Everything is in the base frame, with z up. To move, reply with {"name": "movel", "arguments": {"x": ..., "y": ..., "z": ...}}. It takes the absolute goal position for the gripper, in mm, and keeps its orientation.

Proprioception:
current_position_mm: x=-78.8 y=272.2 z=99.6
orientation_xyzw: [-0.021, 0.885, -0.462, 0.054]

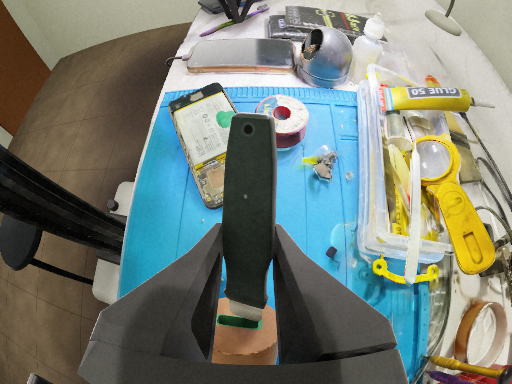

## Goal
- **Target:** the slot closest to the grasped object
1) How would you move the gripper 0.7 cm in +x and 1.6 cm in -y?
{"name": "movel", "arguments": {"x": -71.8, "y": 256.2, "z": 99.6}}
